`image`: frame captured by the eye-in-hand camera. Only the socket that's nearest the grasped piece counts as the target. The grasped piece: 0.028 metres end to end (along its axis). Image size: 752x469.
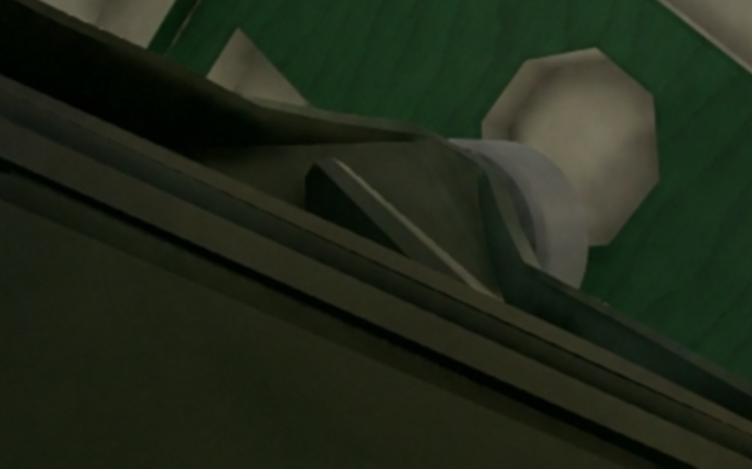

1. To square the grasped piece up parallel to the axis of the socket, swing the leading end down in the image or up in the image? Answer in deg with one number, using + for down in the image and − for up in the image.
5
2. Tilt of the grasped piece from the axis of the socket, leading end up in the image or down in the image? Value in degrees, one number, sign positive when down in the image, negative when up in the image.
-5
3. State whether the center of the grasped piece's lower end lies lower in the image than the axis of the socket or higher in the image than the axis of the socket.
Lower
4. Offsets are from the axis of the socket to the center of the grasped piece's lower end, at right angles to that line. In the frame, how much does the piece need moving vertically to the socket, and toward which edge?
13.6 mm, toward the top edge
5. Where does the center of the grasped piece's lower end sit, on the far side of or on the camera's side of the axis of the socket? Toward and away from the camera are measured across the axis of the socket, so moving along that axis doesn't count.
Camera's side
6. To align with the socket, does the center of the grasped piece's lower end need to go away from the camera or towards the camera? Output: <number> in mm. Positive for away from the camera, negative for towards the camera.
3.4
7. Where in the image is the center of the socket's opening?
(562, 149)
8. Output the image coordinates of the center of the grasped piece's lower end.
(502, 239)
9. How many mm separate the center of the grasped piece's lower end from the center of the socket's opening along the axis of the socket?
18.5 mm
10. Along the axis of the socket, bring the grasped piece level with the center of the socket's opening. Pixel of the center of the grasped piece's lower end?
(569, 244)
